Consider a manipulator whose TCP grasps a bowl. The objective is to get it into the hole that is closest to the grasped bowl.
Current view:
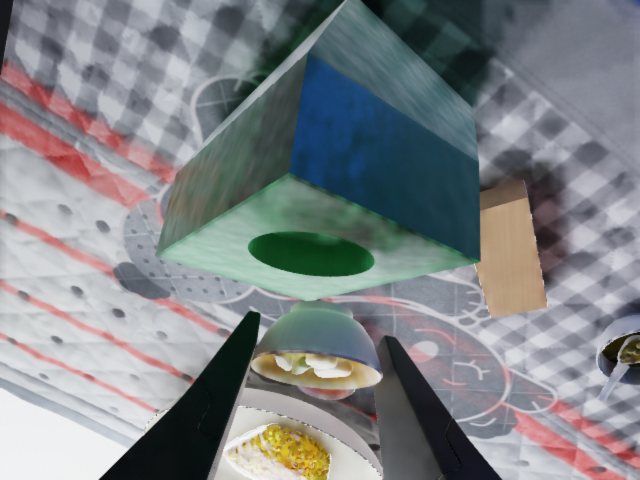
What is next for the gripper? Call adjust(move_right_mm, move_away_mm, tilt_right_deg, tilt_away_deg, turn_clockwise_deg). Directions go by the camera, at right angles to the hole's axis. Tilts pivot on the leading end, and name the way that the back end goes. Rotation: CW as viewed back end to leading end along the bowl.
adjust(-5.7, -14.0, 0, 8, 0)
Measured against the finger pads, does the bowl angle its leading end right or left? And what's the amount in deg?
left, 0.8°
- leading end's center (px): [321, 313]
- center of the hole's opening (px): [311, 256]
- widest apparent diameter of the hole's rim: 127 px
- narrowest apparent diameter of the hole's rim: 43 px
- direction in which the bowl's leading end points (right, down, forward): [0.10, -0.86, 0.50]
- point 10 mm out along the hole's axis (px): [307, 286]
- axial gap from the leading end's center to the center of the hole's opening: 15 mm
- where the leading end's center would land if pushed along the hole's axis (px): [326, 272]
